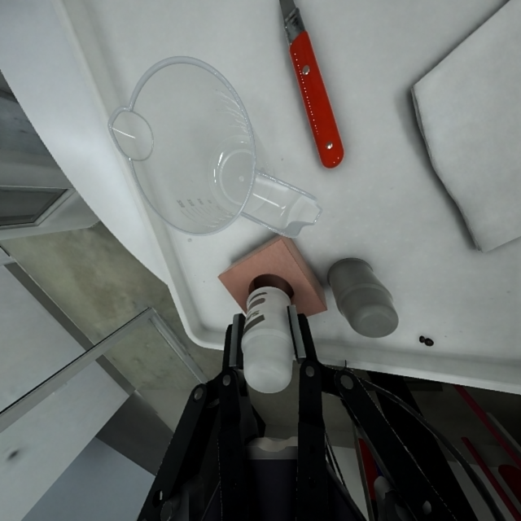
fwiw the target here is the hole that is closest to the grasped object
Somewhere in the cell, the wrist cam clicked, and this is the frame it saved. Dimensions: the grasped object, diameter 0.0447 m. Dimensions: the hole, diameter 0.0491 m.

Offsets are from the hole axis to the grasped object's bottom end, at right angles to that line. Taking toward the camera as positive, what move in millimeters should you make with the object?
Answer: 7 mm
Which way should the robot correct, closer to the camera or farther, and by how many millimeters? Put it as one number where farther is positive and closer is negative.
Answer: -7 mm
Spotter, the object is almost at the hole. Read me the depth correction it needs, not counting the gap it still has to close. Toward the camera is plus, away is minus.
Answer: +7 mm
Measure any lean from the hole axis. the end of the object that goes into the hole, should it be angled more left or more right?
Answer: right
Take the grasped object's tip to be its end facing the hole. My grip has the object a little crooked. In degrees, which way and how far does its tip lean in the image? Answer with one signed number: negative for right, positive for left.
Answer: 11.8°
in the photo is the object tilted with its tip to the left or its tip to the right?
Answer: left
